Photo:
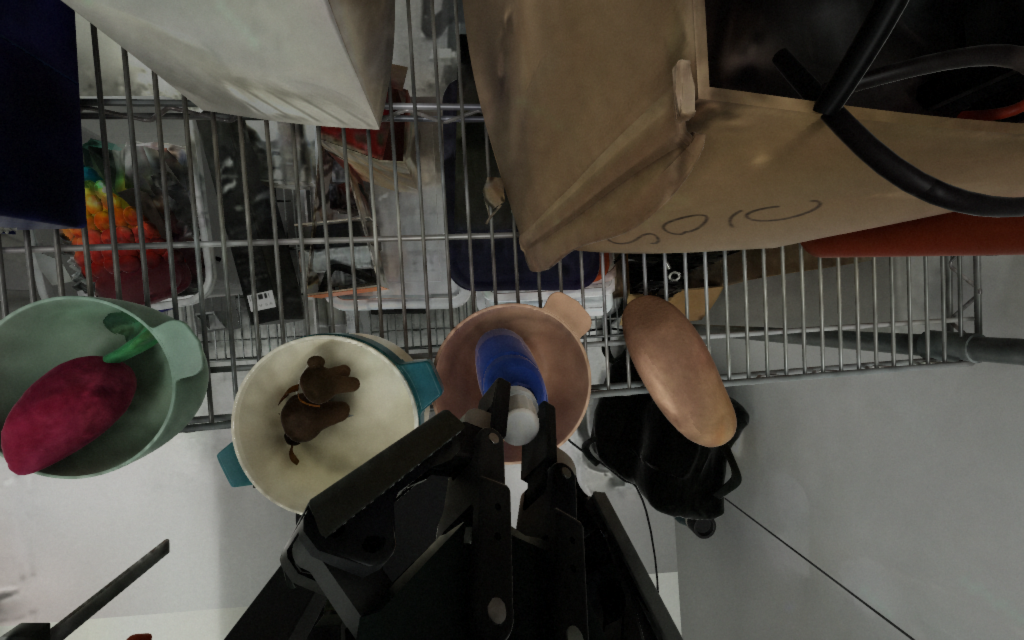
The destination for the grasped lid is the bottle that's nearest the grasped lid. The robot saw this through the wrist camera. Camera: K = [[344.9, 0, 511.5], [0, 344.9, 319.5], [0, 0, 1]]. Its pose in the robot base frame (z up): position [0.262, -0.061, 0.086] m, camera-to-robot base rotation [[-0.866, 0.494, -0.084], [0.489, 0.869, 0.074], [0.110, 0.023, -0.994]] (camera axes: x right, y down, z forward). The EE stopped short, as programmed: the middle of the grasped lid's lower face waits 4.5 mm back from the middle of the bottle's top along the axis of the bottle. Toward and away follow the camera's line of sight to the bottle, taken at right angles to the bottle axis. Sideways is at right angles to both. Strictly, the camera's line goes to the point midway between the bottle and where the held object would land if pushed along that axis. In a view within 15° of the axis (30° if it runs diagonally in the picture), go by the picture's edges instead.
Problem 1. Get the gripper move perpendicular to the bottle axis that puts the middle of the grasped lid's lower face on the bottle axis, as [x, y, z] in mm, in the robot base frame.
[-3.8, 0.9, 0.0]
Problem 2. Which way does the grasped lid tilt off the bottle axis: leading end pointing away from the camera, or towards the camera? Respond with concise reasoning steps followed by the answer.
If it were straight, the grasped lid would be seen about 17° from end-on
It's seen about 25° from end-on
Its rear end leans 25 - 17 = 8° away from the camera, so its leading end points towards the camera
Answer: Towards
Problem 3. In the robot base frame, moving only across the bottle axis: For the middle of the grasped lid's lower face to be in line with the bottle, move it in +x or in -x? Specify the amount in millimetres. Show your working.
Move right ≈ 3.8 mm, along [-1.00, 0.08, 0.00]
Move away from the camera ≈ 0.6 mm, along [0.08, 1.00, 0.00]
x: 3.8 × -1.0 + 0.6 × 0.08 = -3.8 mm
Answer: 3.8 mm -x
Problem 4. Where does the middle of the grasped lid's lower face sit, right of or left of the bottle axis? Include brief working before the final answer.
Leading end at [514, 406], bottle at [520, 402]
Gap along the axis ≈ 4.5 mm
Pushed straight on, it lands at [513, 404]
Its miss has a component of 6.9 px left
Scale that way ≈ 1.79 px/mm
Offset = 6.9 / 1.79 = 3.9 mm
Answer: Left
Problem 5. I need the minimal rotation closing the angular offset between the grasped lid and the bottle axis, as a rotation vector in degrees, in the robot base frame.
[7, -4, 0]
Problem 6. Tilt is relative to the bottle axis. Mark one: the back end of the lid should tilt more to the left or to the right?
right
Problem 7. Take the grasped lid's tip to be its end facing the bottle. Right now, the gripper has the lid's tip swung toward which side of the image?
Right
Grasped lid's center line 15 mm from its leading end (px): [517, 418]
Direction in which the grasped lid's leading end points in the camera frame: [-0.11, -0.17, 0.98]
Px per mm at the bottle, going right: 1.8
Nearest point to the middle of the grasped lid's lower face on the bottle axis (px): [521, 404]
